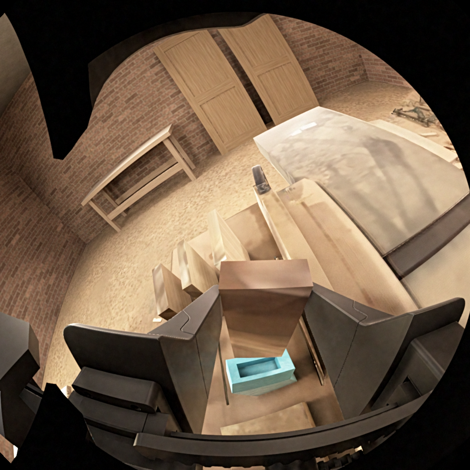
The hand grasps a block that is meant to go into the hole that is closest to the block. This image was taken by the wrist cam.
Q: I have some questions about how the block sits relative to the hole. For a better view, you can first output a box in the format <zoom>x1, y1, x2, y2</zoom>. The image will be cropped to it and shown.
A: <zoom>160, 160, 450, 450</zoom>
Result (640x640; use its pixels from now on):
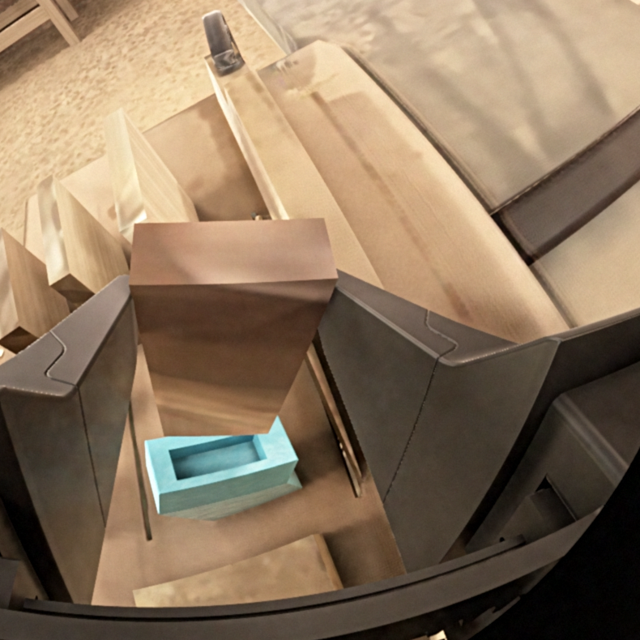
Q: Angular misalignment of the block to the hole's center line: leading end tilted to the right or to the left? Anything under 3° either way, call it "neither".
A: neither
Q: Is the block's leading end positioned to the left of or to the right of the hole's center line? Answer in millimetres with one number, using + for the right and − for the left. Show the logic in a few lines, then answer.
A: Leading end at (216, 418), hole at (217, 455)
Gap along the axis ≈ 33.3 mm
Pushed straight in, it lands at (210, 453)
Its miss has a component of 7.8 px to the left
Scale that way ≈ 2.17 px/mm
Offset = 7.8 / 2.17 = 3.6 mm
=> -3.6
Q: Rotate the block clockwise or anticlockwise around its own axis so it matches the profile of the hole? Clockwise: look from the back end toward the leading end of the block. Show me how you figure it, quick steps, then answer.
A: Across its leading end, its midline runs from (164, 418) to (266, 415)
Matched to the hole, that would run from (166, 430) to (264, 404)
So it's rolled about 15° clockwise
=> Anticlockwise
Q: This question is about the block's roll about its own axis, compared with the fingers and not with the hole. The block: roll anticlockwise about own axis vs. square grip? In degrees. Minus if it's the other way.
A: -2
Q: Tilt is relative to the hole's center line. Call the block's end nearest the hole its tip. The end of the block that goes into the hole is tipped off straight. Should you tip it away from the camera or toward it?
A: toward
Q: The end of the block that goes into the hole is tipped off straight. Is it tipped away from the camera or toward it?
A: away
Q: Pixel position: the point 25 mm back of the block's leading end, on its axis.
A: (218, 399)
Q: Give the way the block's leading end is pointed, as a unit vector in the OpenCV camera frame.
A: [0.06, 0.72, 0.69]
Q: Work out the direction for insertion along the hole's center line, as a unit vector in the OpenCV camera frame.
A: [0.00, 0.88, 0.48]
